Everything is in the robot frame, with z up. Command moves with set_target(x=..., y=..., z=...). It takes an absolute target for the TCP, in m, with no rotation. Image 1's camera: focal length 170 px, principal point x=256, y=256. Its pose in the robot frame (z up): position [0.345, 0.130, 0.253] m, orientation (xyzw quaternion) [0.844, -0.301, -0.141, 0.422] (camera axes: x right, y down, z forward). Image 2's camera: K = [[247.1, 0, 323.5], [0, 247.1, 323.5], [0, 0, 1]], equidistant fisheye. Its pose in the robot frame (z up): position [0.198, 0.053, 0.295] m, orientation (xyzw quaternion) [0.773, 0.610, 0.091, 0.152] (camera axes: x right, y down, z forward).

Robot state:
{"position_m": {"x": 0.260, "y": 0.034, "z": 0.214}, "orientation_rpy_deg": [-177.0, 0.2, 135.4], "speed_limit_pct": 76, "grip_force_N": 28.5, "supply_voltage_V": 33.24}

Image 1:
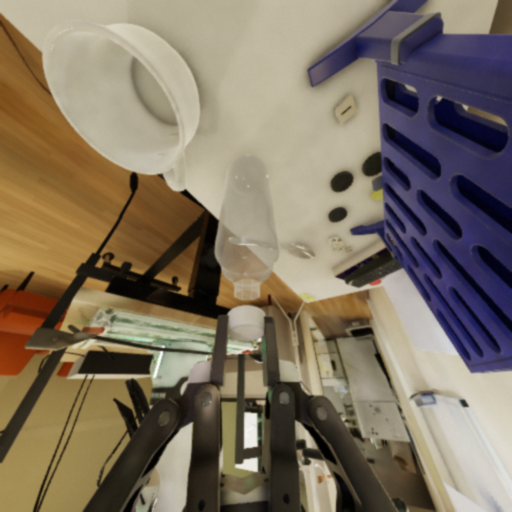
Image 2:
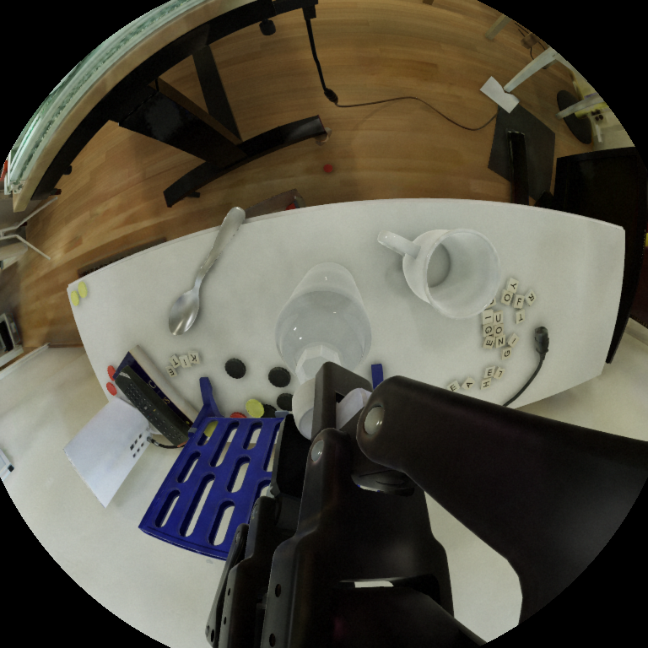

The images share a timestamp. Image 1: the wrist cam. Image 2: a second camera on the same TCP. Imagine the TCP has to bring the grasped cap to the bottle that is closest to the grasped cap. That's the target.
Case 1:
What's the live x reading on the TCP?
0.260
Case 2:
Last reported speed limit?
76%
